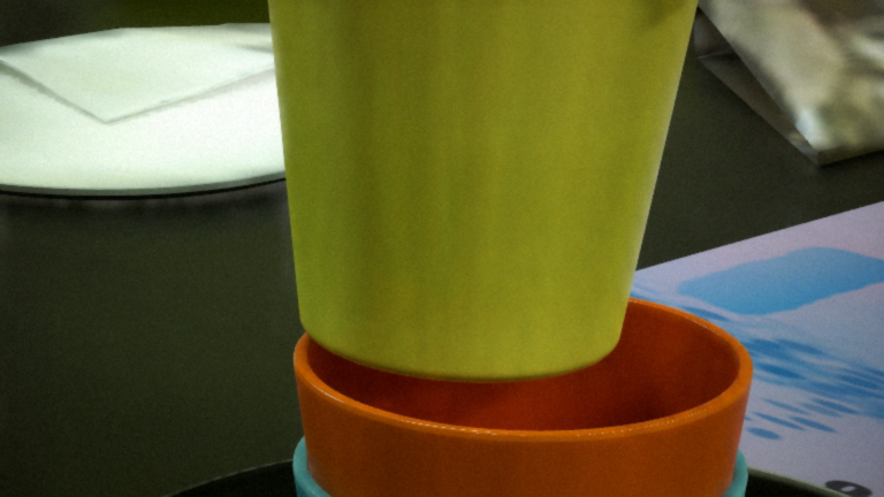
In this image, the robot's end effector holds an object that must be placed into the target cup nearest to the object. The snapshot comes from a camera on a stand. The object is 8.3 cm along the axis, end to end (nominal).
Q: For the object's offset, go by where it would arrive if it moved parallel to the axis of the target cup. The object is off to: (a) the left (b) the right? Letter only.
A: a
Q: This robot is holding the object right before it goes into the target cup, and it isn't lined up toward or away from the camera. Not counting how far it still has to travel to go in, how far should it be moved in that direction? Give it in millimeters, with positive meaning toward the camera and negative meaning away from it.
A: +6.2 mm
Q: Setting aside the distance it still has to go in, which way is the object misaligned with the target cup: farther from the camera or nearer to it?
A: Farther
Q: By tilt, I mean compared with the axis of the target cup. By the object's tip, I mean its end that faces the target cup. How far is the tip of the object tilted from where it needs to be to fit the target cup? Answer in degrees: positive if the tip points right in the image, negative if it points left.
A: -2°
